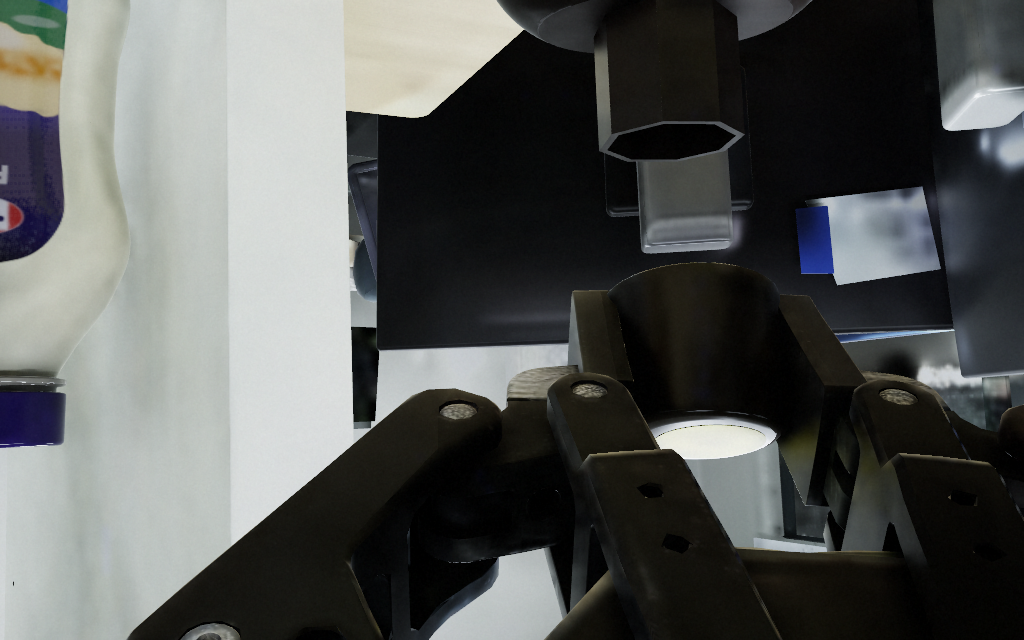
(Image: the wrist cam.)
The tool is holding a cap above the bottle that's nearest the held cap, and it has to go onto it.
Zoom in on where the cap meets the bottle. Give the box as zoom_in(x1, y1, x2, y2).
zoom_in(460, 20, 920, 480)
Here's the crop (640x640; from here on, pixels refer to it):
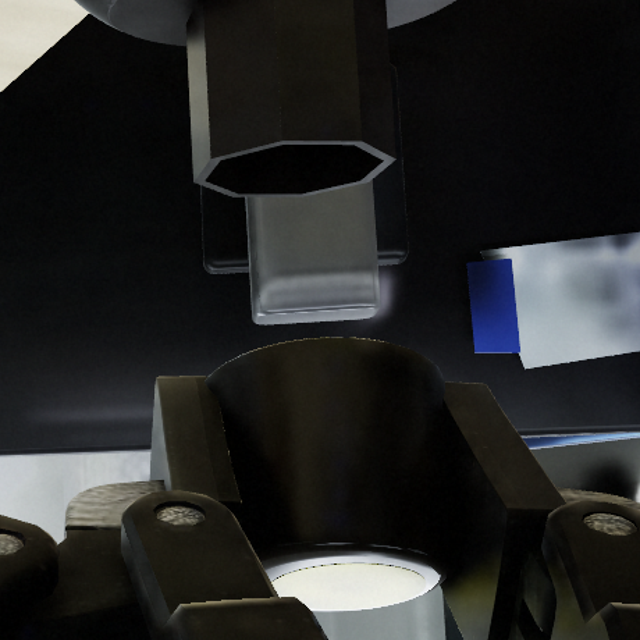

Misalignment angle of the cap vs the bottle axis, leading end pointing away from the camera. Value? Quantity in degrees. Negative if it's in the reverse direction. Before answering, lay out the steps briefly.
If it were straight, the cap would be seen about 83° from end-on
It's seen about 65° from end-on
Its tail end leans 83 - 65 = 18° closer to the camera, so its leading end points farther from the camera
Answer: 18

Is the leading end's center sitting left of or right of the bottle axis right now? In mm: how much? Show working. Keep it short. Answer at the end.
Leading end at [319, 392], bottle at [293, 170]
Gap along the axis ≈ 29.2 mm
Pushed straight on, it lands at [307, 178]
Its miss has a component of 13.5 px right
Scale that way ≈ 7.62 px/mm
Offset = 13.5 / 7.62 = 1.8 mm
Answer: Right, 1.8 mm

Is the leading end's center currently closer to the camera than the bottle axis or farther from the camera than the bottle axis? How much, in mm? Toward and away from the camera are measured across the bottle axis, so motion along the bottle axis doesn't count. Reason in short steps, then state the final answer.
Leading end at [319, 392], bottle at [293, 170]
Gap along the axis ≈ 29.2 mm
Pushed straight on, it lands at [307, 178]
Its miss has a component of 8.4 px farther from the camera
Scale that way ≈ 2.12 px/mm
Offset = 8.4 / 2.12 = 4.0 mm
Answer: Farther, 4.0 mm

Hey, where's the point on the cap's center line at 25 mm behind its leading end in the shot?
[331, 573]

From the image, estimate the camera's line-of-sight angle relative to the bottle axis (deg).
74°

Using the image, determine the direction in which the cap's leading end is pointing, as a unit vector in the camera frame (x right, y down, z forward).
[0.02, -0.91, 0.42]

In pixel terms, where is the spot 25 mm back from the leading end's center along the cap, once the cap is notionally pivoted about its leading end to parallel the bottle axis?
[330, 582]
